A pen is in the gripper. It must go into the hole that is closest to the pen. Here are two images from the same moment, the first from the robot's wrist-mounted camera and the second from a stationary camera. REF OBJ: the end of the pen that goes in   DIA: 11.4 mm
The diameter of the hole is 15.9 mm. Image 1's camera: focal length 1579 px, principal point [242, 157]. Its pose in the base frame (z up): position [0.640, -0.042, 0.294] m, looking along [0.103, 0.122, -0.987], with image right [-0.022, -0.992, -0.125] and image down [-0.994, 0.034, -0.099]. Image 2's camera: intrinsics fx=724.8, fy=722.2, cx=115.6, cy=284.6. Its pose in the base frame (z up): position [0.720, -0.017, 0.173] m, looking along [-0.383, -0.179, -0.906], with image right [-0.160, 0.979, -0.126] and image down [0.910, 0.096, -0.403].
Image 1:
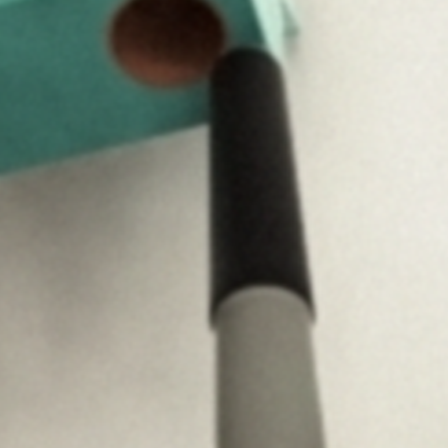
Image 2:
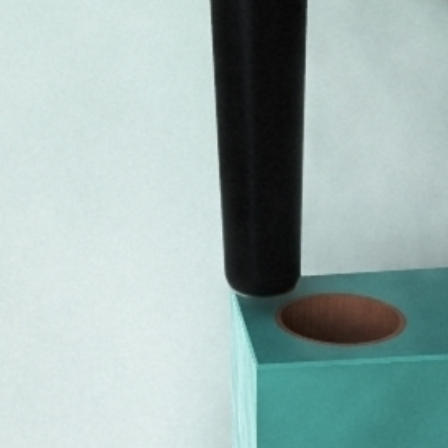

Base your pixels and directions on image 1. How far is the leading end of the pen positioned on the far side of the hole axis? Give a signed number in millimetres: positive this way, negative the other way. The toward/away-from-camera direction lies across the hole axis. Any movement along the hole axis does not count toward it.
4.2
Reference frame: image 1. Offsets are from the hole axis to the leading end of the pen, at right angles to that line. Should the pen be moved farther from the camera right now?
No
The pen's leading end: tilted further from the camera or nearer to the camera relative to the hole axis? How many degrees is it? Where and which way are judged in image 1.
Nearer, 1 deg
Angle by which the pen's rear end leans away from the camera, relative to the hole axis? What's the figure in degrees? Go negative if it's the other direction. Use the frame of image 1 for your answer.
1
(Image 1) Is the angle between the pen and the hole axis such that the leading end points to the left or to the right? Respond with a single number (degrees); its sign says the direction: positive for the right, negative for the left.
-1
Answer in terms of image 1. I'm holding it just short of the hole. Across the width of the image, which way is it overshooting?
To the right.
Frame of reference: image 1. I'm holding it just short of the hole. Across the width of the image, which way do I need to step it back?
To the left.
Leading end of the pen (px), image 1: [246, 68]
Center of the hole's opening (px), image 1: [167, 38]
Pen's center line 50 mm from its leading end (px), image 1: [262, 311]
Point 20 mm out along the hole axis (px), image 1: [165, 120]
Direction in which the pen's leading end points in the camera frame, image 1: [-0.04, -0.62, 0.79]
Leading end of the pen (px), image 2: [262, 291]
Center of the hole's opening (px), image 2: [339, 317]
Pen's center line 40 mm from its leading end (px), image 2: [257, 5]
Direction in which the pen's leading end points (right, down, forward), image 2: [0.09, 0.93, 0.36]
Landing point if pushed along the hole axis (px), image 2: [262, 301]
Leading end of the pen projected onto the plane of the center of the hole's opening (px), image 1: [245, 62]
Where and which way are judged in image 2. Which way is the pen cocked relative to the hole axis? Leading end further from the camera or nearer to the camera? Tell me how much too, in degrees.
Nearer, 1 deg
